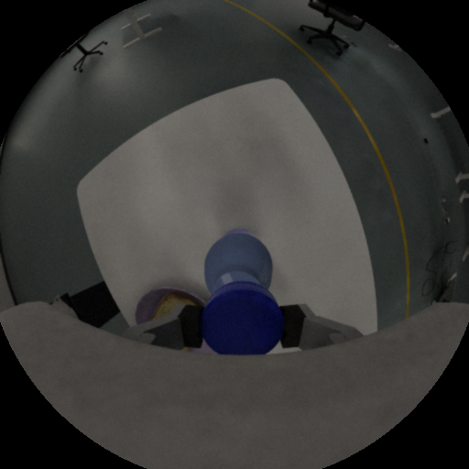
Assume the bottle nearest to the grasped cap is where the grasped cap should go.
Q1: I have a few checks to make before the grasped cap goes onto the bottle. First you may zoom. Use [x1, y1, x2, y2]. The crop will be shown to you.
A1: [160, 230, 300, 370]
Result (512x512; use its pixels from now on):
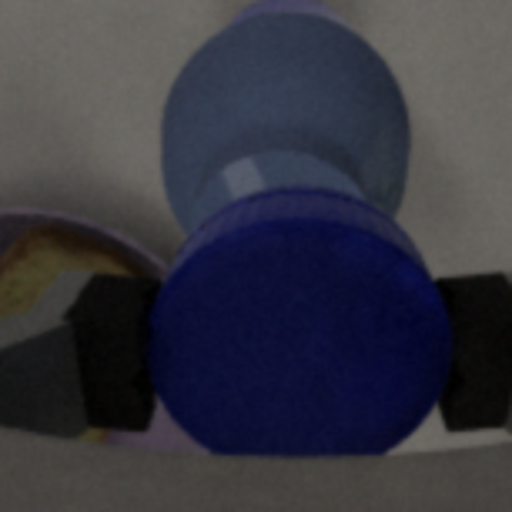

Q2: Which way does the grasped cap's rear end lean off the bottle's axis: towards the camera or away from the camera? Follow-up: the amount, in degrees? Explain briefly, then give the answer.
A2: Leading end at (298, 310)
10 mm back along its center line: (298, 338)
If it were straight, that would be at (299, 346)
The difference has a component of 7.6 px towards the camera
At about 5.79 px/mm, that's 7.6 / 5.79 = 1.3 mm
Its rear end leans asin(1.3 / 10) = 7° that way, so its leading end points away from the camera
Answer: towards, 7°

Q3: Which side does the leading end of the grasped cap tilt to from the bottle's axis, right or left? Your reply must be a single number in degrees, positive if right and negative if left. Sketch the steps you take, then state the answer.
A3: Leading end at (298, 310)
10 mm back along its center line: (298, 338)
If it were straight, that would be at (299, 346)
The difference has a component of 1.1 px left
At about 7.29 px/mm, that's 1.1 / 7.29 = 0.2 mm
Its rear end leans asin(0.2 / 10) = 1° that way, so its leading end points right
Answer: 1

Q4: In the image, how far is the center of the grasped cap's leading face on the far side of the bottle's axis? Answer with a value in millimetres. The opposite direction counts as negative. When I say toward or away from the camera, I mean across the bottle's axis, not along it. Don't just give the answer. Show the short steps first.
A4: Leading end at (298, 310), bottle at (284, 237)
Gap along the axis ≈ 23.6 mm
Pushed straight on, it lands at (296, 246)
Its miss has a component of 9.1 px away from the camera
Scale that way ≈ 4.79 px/mm
Offset = 9.1 / 4.79 = 1.9 mm
Answer: 1.9
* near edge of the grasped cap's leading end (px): (297, 183)
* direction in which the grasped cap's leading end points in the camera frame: [0.04, 0.06, 1.00]
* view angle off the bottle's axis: 24°
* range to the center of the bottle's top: 11.9 cm
